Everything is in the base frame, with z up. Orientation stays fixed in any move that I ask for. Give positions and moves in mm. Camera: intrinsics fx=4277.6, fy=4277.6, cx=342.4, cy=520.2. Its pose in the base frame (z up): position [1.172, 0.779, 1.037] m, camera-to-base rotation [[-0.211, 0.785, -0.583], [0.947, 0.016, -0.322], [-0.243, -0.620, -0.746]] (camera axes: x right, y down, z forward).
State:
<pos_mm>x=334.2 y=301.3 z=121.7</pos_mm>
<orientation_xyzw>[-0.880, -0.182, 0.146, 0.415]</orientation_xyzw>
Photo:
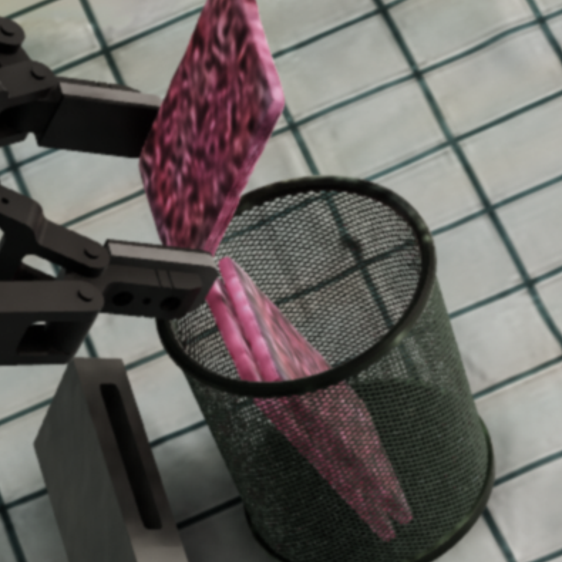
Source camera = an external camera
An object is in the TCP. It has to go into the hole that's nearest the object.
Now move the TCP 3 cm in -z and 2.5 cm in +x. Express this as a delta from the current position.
x=25.0 y=0.0 z=-30.0
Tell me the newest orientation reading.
[-0.880, -0.182, 0.146, 0.415]
